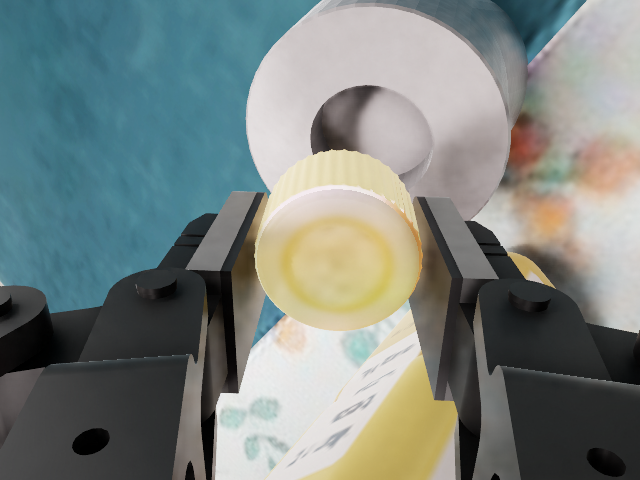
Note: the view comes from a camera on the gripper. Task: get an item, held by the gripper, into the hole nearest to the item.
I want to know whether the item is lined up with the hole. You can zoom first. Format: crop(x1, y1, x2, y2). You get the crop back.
crop(210, 100, 500, 390)
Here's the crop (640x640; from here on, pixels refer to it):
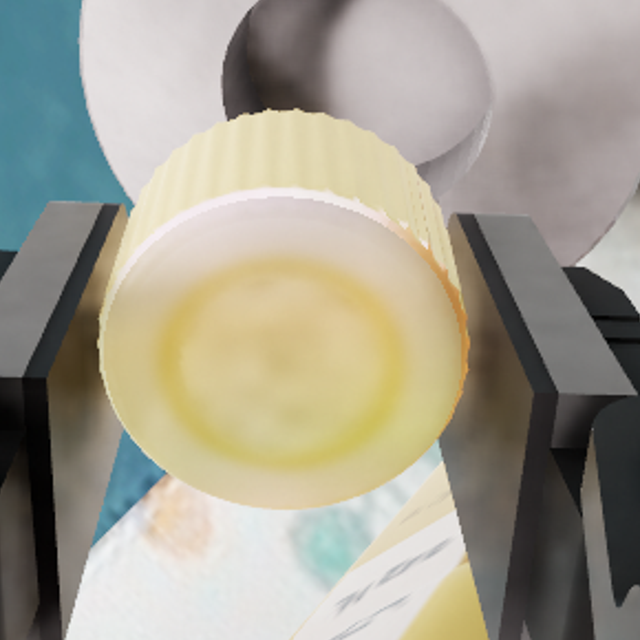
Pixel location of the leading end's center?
(285, 265)
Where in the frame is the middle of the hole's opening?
(352, 101)
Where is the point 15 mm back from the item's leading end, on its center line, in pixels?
(281, 340)
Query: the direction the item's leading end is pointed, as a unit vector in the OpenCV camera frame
[0.06, -0.45, 0.89]
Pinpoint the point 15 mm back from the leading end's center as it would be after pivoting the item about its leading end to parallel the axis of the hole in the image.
(246, 363)
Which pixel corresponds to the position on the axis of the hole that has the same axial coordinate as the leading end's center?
(292, 251)
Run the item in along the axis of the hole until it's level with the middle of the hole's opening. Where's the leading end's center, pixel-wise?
(346, 113)
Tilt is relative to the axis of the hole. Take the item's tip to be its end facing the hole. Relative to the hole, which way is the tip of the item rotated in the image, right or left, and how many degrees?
Left, 8 degrees
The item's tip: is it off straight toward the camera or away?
Away, by 13°.
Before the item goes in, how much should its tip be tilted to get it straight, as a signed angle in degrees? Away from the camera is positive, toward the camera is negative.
-13°
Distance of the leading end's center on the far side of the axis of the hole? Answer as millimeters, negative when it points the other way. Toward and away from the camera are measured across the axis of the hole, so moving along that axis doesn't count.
1.8
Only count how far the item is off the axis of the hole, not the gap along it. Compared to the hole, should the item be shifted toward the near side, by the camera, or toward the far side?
Toward the near side, 1.8 mm.
